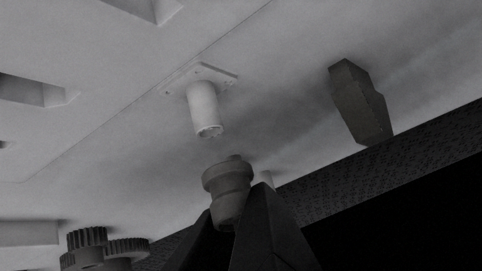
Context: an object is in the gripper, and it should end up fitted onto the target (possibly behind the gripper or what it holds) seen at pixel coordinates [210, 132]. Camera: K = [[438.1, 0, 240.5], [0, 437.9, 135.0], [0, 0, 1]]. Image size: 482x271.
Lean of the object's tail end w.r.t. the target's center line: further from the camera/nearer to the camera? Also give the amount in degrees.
nearer, 8°

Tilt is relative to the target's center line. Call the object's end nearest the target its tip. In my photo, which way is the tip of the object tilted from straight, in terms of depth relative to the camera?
Away from the camera

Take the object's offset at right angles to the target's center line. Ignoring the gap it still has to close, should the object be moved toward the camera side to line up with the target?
Yes
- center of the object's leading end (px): (226, 171)
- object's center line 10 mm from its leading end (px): (234, 204)
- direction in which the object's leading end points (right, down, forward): [-0.24, -0.84, 0.48]
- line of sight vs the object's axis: 65°
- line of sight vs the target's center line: 68°

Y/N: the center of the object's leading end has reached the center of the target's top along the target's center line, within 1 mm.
no
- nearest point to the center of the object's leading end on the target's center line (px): (219, 170)
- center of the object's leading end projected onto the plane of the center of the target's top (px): (217, 135)
